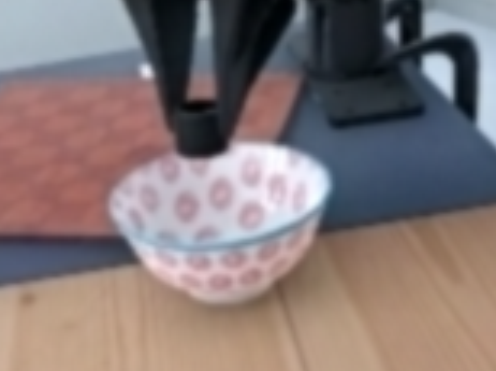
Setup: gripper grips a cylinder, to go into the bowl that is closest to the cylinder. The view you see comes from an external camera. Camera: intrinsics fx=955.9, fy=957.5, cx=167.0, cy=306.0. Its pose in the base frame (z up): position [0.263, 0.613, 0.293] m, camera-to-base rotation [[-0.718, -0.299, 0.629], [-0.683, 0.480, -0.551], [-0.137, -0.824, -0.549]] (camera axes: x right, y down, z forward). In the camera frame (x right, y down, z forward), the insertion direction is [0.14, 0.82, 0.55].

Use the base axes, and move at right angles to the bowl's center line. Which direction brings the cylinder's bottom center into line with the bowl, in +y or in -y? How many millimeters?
Can't tell exactly from this view: somewhere between 10.0 mm -y and 0.0 mm. A closer look or another angle would help.
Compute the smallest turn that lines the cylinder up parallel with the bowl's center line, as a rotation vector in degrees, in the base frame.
[-7, -2, 0]
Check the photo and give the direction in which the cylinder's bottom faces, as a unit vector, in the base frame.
[-0.03, 0.12, -0.99]
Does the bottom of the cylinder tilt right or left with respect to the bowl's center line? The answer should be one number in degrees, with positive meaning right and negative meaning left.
-4
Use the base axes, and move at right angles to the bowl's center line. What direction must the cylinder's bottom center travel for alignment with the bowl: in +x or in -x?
-x
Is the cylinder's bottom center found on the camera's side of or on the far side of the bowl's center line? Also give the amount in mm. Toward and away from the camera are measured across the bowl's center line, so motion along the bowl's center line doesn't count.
Unclear from this view: probably between 4.0 mm to the camera's side and 12.0 mm to the far side. I'd look again from closer, or from another side.
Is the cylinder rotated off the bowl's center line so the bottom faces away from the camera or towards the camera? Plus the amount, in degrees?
6° towards
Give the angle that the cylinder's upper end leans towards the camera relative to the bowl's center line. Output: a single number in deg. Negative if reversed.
-6
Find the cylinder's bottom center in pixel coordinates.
(202, 151)
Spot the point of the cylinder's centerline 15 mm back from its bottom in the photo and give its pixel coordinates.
(200, 123)
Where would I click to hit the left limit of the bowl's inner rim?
(114, 203)
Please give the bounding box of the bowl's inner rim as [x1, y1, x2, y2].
[115, 144, 325, 243]
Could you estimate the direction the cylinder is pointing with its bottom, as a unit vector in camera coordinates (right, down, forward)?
[0.08, 0.88, 0.46]
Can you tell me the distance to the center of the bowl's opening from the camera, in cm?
52.2 cm
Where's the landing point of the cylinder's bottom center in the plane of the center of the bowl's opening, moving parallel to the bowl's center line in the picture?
(207, 188)
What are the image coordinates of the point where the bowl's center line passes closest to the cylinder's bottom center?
(214, 152)
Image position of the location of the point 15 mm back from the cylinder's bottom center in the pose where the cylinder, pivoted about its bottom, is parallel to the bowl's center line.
(199, 125)
